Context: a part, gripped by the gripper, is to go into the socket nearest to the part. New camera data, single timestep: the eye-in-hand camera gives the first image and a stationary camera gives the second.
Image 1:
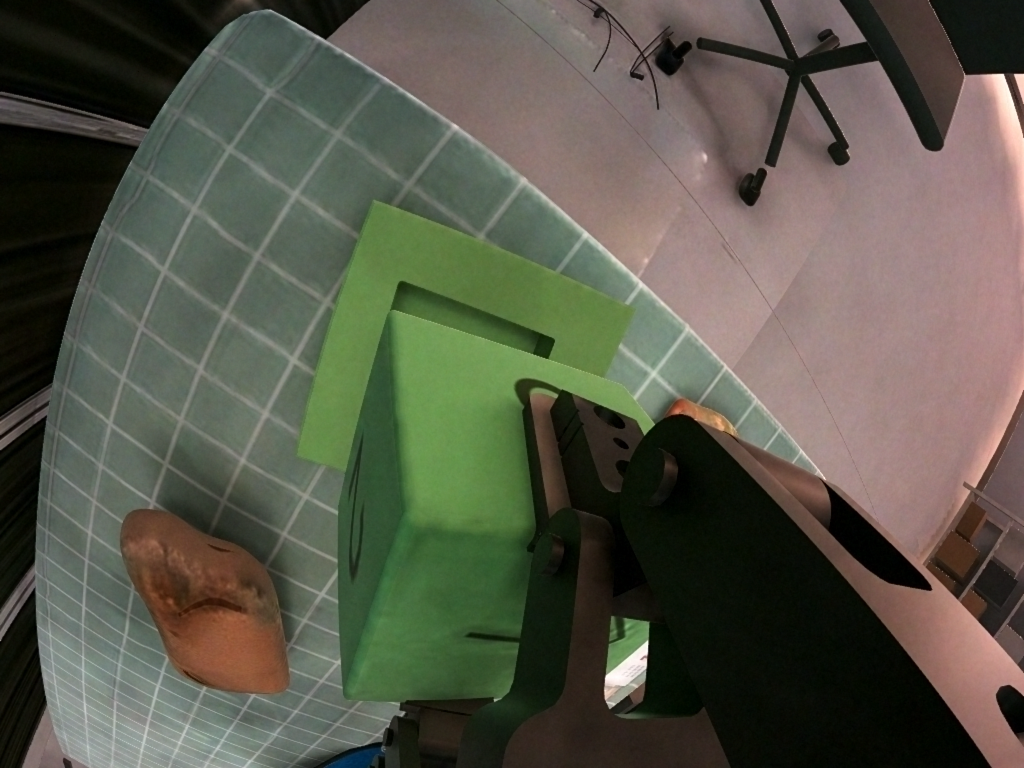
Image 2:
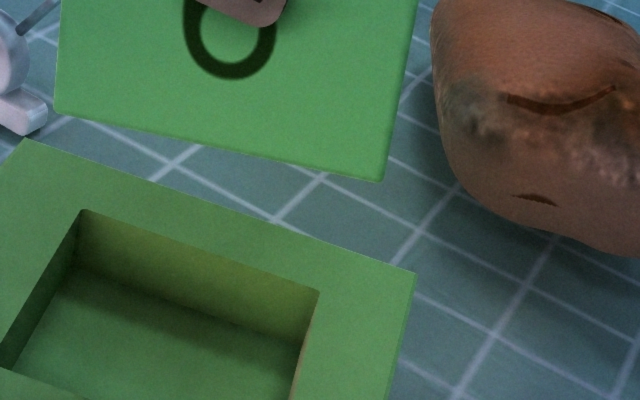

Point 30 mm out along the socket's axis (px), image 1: (462, 409)
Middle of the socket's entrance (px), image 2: (170, 324)
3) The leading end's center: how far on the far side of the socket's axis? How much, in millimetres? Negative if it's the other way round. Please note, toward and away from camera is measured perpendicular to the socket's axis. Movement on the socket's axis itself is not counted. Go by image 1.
-10
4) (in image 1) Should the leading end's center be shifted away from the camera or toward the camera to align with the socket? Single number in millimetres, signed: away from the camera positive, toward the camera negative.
10
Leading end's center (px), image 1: (475, 447)
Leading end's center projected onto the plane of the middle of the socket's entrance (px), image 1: (451, 364)
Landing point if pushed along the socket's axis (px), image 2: (177, 349)
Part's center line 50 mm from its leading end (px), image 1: (521, 591)
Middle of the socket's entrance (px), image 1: (455, 383)
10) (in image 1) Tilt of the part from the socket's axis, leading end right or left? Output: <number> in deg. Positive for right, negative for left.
0
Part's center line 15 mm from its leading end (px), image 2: (252, 39)
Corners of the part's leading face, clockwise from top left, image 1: (389, 306), (631, 384), (531, 533), (325, 503)
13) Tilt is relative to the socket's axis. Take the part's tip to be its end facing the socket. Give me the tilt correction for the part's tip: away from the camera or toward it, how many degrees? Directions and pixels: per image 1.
Away from the camera, 13°
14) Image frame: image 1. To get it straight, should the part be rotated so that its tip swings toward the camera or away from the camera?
Away from the camera
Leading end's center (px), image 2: (243, 101)
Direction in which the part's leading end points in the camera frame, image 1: [-0.26, -0.53, 0.81]
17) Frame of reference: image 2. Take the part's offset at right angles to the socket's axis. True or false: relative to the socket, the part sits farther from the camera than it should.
False
